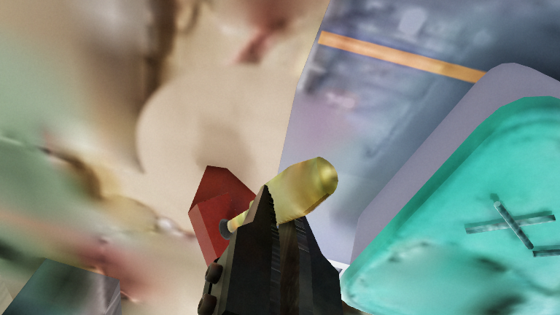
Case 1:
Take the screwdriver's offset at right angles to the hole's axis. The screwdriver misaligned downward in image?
No

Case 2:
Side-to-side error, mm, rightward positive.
2 mm

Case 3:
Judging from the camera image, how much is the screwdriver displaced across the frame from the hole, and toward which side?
2 mm toward the right

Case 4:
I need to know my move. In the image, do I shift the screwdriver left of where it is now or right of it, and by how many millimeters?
Left of it, 2 mm
